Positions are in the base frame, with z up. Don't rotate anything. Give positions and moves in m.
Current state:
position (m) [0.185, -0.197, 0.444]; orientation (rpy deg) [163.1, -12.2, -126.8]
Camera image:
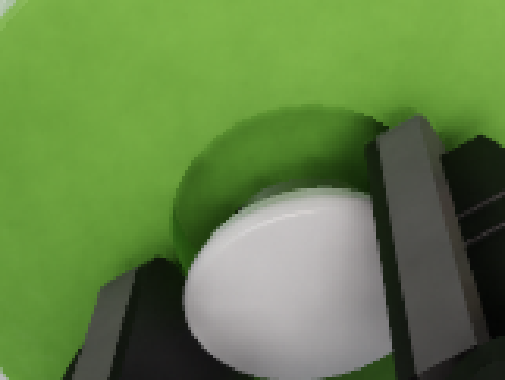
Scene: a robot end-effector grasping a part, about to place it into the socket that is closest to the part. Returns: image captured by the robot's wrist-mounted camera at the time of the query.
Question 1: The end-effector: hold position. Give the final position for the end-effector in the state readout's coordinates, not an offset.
[0.185, -0.197, 0.444]
